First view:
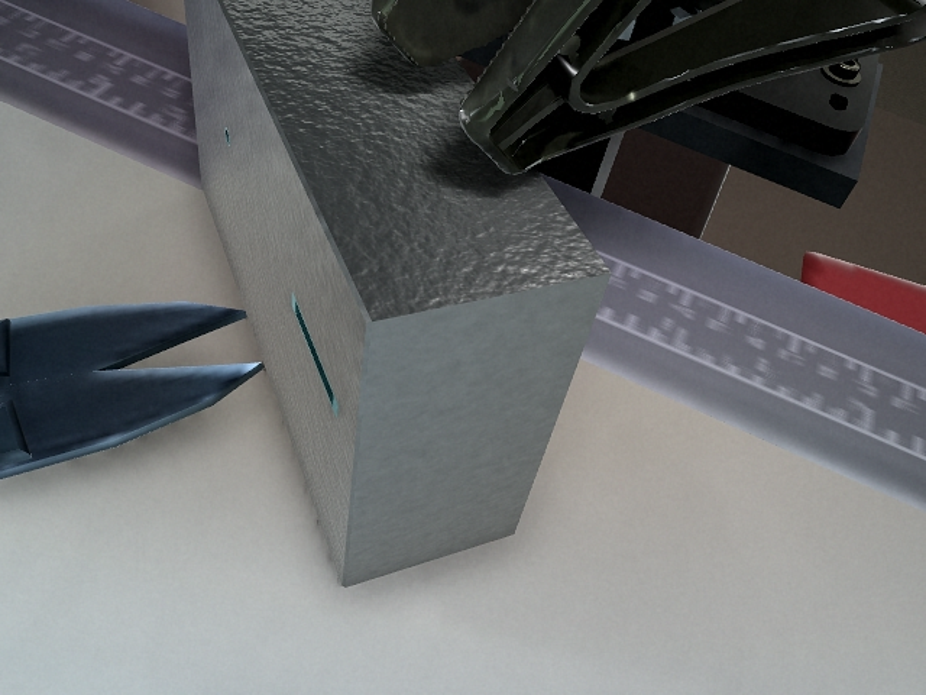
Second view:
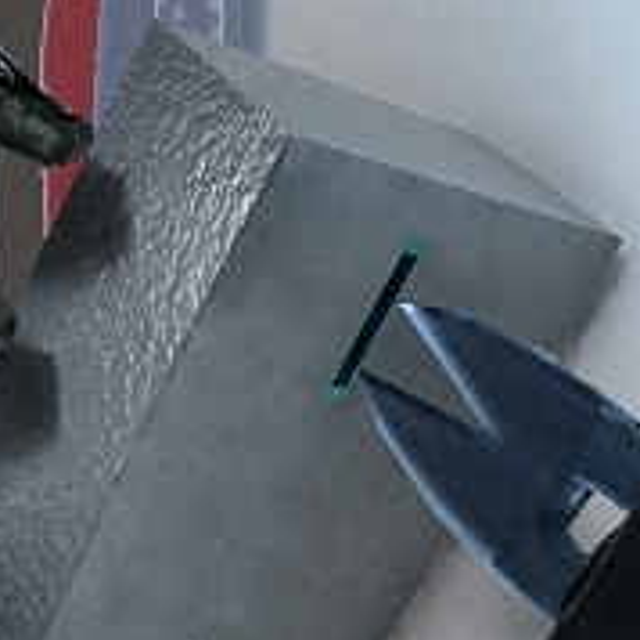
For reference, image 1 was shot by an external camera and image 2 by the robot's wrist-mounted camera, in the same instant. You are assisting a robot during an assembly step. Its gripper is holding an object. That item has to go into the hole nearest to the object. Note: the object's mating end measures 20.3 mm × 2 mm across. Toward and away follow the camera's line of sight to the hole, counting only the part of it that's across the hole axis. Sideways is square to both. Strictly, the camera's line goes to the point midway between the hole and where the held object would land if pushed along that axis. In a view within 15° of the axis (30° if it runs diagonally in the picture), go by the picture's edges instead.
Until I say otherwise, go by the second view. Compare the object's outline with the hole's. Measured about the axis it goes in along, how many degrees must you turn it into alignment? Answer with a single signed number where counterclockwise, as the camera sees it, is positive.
+7 degrees

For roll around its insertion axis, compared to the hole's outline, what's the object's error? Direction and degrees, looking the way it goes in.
Clockwise 7°

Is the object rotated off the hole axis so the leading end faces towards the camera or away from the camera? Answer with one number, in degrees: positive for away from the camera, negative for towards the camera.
-2

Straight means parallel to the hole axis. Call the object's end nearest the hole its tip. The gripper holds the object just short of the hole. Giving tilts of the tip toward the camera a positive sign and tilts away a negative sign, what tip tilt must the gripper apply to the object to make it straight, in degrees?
-2°

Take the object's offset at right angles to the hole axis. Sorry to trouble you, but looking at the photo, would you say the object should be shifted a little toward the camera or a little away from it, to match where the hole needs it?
away

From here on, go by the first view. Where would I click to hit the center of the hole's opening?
(313, 352)

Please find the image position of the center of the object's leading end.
(254, 339)

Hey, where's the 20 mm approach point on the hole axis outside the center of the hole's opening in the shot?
(189, 378)

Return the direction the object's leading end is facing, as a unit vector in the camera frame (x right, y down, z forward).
[0.91, -0.23, 0.34]

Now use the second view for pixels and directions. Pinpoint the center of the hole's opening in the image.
(374, 321)

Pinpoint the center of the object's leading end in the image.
(381, 335)

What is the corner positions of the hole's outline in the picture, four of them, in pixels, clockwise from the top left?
(403, 252), (418, 256), (346, 387), (330, 385)

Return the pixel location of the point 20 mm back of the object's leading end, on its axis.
(484, 427)

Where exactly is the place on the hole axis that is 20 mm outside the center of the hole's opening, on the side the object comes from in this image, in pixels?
(464, 404)

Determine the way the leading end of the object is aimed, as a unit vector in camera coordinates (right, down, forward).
[-0.67, -0.45, 0.59]

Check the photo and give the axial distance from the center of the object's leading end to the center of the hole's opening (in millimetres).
10.2

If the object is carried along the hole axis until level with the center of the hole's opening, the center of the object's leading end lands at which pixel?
(336, 293)

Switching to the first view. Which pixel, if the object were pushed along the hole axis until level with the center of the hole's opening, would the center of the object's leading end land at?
(320, 326)

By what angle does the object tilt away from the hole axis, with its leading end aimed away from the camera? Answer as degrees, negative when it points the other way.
-1

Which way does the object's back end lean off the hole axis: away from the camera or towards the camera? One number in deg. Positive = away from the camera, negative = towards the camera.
+1
